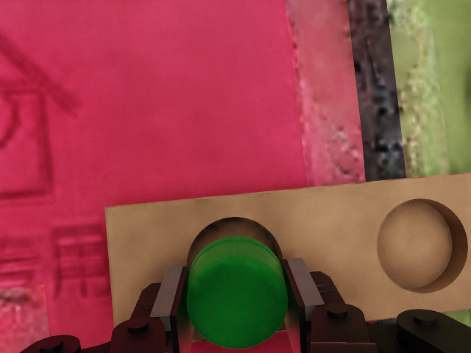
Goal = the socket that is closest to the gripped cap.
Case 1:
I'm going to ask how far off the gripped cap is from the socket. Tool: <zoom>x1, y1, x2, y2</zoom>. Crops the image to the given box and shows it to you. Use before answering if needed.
<zoom>80, 103, 330, 353</zoom>
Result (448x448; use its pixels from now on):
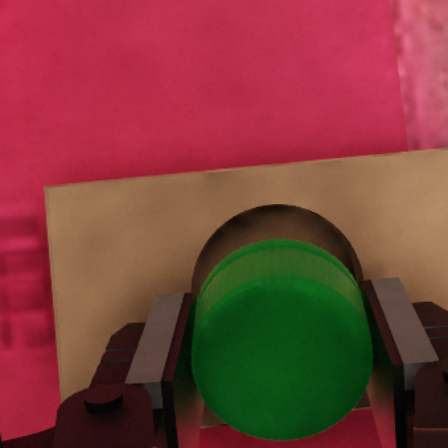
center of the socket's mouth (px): (278, 291)
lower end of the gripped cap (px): (280, 315)
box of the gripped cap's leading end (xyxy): [195, 236, 364, 390]
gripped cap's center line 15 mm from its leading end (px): (282, 357)
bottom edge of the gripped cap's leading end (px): (279, 391)
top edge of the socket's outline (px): (278, 204)
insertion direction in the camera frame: [-0.07, 0.07, 1.00]
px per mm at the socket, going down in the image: 5.4
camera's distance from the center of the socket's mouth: 16.4 cm
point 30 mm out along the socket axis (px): (291, 313)
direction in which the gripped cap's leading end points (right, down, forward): [-0.02, -0.25, 0.97]
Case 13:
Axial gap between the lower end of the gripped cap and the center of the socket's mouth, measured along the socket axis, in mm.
Hard to tell from nearly end-on: about 0 to 9 mm. A look from the side would help.
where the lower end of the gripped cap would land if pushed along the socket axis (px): (278, 311)
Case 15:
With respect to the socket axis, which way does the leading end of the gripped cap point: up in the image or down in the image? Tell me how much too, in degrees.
up, 18°
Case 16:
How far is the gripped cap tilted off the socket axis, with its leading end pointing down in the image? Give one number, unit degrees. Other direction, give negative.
-18
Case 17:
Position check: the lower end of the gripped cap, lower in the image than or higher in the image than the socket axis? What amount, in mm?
lower, 4 mm
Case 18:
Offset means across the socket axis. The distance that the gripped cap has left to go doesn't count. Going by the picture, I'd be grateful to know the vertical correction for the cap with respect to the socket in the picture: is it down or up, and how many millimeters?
Up, 4 mm
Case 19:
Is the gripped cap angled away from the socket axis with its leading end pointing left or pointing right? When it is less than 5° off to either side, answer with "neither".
neither
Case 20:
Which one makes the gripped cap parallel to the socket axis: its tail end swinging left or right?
right
